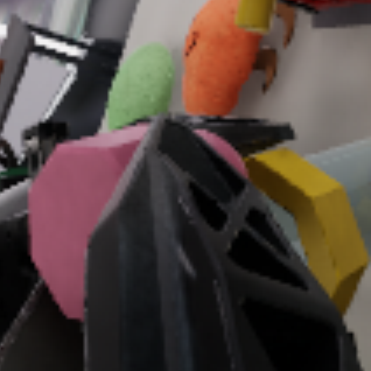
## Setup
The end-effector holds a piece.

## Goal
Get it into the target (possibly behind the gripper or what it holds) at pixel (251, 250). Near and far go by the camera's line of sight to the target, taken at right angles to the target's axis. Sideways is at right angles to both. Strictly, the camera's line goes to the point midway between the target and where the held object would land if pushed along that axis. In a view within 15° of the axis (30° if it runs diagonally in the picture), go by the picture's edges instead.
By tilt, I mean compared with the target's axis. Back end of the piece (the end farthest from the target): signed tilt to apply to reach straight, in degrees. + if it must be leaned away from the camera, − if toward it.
3°

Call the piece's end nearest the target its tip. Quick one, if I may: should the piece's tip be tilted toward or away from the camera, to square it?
Toward

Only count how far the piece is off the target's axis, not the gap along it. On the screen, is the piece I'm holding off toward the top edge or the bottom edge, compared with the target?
top

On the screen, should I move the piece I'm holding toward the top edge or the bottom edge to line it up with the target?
bottom

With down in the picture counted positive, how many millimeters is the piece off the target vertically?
-15.1 mm

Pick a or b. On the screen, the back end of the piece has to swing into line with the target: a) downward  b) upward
b

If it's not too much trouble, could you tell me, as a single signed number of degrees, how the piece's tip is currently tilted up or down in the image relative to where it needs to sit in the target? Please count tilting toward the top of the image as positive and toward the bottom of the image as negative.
+4°
